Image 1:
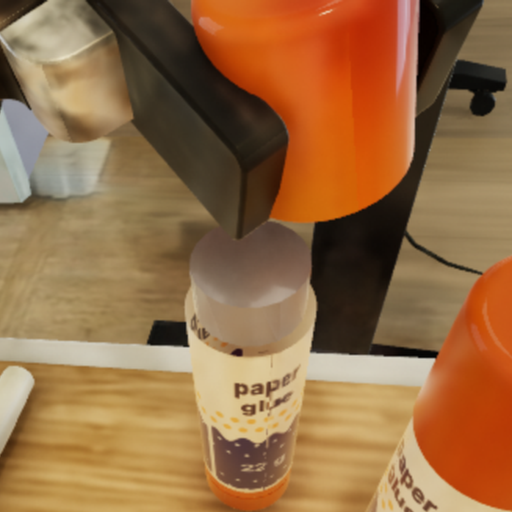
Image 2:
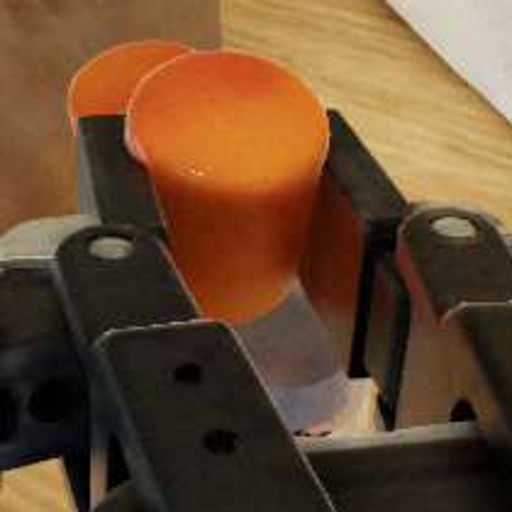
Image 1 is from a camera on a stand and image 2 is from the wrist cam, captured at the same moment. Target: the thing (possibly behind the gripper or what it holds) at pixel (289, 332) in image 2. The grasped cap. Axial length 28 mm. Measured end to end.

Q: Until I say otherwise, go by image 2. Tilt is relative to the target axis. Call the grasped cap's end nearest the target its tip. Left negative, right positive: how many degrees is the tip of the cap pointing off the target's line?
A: -11°
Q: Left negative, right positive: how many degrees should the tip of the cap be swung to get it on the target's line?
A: 11°
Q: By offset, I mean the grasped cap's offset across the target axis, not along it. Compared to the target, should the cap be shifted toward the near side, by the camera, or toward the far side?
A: Toward the near side, 2.1 mm.
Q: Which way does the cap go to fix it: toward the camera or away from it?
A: Toward the camera, 2.1 mm.
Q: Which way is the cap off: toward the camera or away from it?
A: Away from the camera, 2.1 mm.
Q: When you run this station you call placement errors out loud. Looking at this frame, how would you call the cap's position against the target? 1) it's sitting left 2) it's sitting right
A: 1
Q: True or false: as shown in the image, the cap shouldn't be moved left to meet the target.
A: True
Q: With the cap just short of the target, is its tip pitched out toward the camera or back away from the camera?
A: Back away from the camera
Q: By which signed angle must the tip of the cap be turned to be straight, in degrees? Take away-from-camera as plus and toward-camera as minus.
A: -4°
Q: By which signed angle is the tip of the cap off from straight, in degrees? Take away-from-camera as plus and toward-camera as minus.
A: +4°
